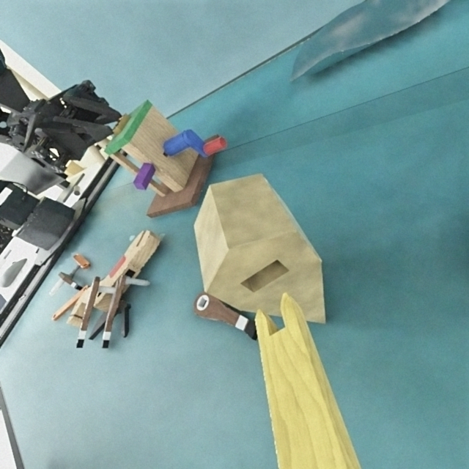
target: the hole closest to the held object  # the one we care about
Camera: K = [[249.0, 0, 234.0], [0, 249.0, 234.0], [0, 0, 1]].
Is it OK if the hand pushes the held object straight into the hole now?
Not yet. Swing the held object's rear end 5° right and 14° away from the camera, pivoting on its leading end. Twist it 2° clockwise, as seen from its rear end. Then guide it straight in.
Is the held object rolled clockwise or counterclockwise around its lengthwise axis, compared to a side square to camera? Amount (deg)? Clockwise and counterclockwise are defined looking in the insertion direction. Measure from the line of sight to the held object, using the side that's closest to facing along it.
Counterclockwise, 25°
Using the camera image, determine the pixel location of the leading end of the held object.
(275, 304)
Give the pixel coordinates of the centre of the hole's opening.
(264, 276)
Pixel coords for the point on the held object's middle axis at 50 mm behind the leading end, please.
(312, 445)
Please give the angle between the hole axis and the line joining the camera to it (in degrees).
56°
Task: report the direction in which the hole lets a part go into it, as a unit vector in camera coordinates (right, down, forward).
[-0.22, -0.66, 0.72]
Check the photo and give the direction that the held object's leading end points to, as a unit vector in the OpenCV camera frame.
[-0.06, -0.51, 0.86]
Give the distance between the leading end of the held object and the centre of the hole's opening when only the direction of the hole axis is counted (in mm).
16 mm
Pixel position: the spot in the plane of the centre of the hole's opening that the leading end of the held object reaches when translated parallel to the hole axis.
(264, 277)
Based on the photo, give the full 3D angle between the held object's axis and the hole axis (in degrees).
15°
